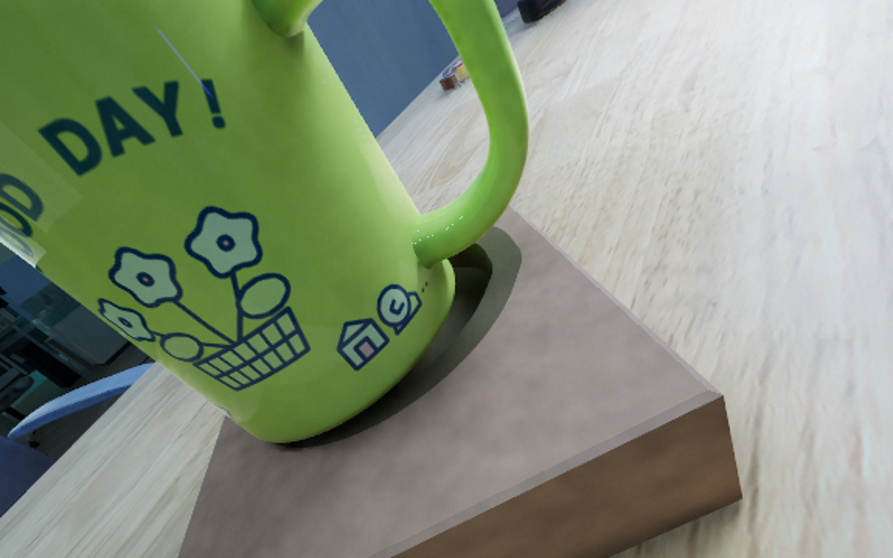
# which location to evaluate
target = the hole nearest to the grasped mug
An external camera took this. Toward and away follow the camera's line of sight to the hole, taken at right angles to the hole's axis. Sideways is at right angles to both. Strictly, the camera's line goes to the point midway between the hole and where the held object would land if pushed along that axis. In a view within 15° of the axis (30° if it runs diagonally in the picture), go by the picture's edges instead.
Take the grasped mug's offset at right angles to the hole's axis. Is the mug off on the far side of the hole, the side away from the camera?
No
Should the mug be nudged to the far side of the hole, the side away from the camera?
Yes
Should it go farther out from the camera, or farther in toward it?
Farther out from the camera, 7.2 mm.
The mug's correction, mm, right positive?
12.1 mm
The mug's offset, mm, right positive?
-12.1 mm
